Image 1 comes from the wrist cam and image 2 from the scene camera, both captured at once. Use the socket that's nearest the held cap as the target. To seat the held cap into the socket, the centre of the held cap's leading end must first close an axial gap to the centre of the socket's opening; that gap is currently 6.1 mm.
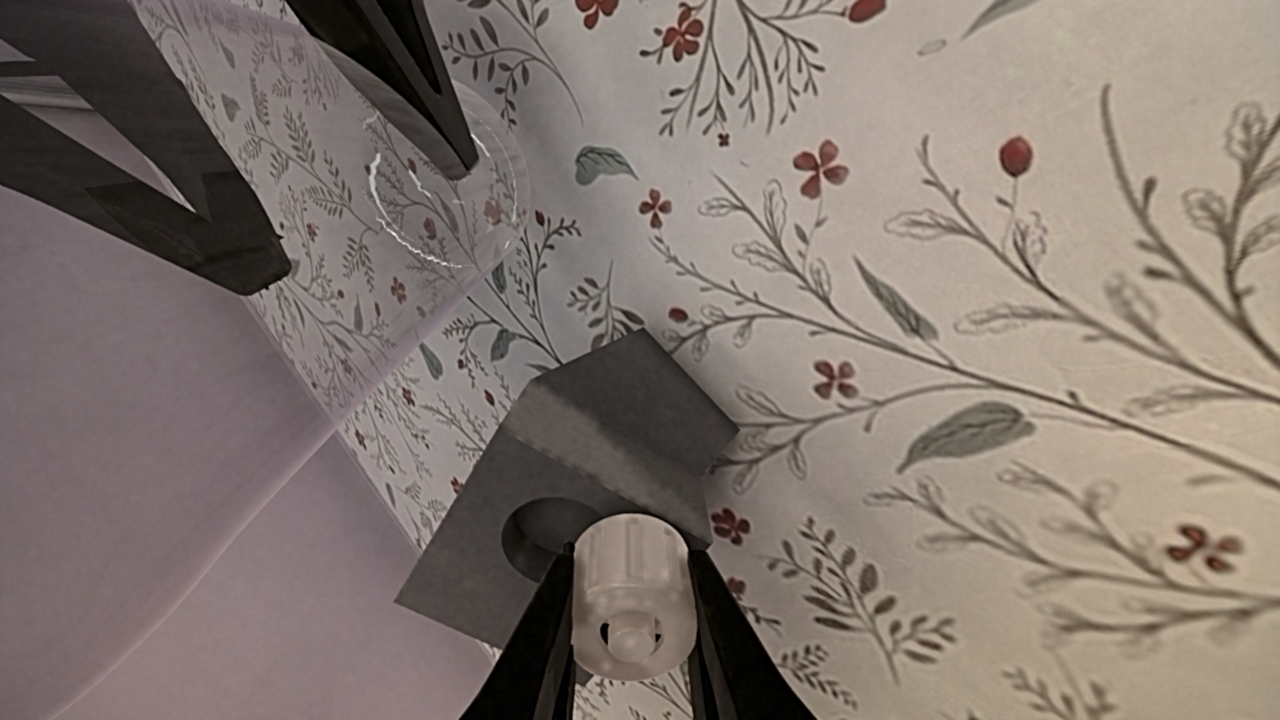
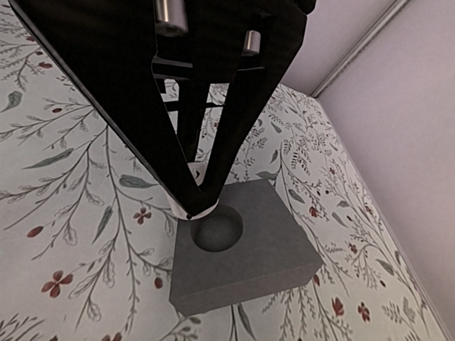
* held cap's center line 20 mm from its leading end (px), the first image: [631, 641]
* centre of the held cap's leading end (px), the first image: [630, 562]
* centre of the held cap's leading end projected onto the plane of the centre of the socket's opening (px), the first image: [631, 543]
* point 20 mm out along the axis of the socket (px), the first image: [539, 615]
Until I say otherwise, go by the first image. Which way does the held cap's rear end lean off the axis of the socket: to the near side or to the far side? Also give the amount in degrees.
near side, 2 degrees
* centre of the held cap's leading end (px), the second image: [195, 200]
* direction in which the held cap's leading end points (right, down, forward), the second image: [0.10, 0.83, 0.55]
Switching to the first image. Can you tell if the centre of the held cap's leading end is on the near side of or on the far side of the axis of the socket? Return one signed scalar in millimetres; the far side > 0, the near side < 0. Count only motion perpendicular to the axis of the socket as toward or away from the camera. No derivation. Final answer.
-3.4
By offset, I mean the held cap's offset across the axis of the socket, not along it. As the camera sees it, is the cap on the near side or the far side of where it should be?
the near side
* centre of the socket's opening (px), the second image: [216, 224]
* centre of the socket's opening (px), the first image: [558, 544]
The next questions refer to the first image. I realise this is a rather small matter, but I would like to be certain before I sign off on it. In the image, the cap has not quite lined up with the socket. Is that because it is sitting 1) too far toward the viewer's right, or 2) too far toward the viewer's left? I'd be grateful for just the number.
1
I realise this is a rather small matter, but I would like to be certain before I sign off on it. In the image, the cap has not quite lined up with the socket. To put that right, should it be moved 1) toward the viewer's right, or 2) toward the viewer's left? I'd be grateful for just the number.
2
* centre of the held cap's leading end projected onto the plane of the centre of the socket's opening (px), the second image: [197, 206]
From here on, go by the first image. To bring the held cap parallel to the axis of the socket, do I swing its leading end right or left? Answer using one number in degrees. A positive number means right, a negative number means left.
3
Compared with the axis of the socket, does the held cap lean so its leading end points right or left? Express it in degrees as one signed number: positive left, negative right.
3
